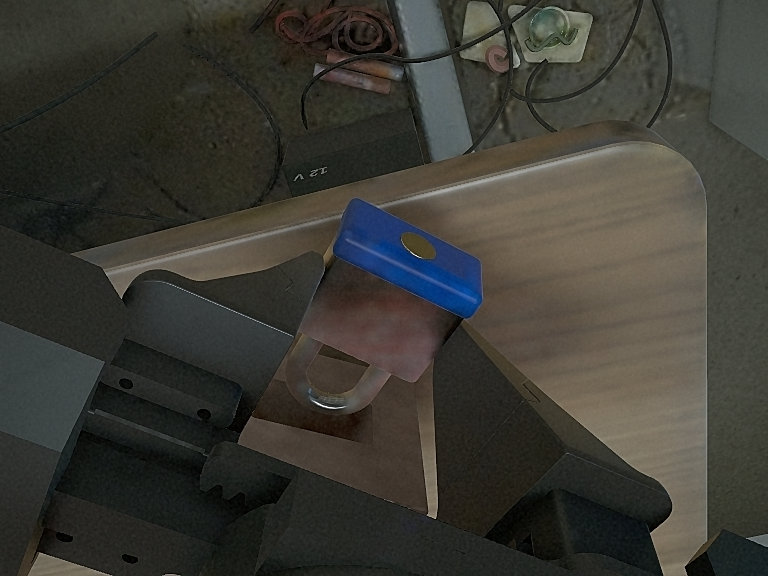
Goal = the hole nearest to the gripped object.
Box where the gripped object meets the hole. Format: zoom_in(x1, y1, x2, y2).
zoom_in(190, 120, 600, 530)
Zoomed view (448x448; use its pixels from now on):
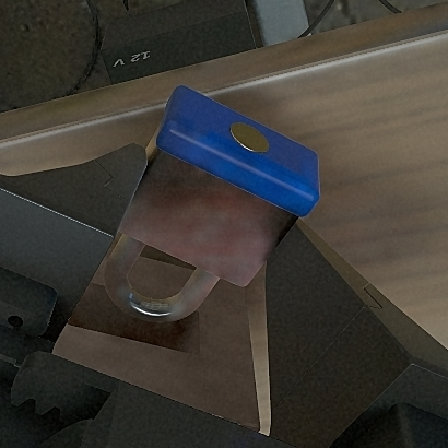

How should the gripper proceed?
Tilt the gripped object's rear end 9 deg left and 5 deg away from the camera, pivoting on its leading end. Twist it 5 deg counterclockwise, as seen from its rear end. Move the gripped object 4.9 mm away from the camera. Then push it straight in.

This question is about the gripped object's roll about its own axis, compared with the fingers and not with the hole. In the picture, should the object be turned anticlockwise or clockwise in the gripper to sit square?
anticlockwise

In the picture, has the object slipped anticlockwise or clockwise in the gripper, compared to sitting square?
clockwise

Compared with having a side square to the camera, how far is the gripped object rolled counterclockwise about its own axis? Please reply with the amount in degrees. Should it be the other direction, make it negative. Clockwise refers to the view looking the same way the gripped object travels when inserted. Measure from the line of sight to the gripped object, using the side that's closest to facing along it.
14

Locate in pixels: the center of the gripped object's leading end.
(134,313)

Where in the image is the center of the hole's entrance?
(135,316)

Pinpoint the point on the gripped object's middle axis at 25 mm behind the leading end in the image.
(170,258)

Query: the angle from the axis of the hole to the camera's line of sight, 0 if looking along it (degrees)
50

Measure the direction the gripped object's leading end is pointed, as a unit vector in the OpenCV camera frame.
[-0.46, 0.71, 0.54]

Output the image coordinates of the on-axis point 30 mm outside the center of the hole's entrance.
(164,239)

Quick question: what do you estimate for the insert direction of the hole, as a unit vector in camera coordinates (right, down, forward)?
[-0.33, 0.82, 0.47]

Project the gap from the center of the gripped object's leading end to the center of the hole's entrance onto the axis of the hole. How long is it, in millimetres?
4.9 mm

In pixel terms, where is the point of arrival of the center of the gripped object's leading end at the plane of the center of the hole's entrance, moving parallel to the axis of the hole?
(129,325)

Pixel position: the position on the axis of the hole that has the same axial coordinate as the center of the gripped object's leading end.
(139,304)
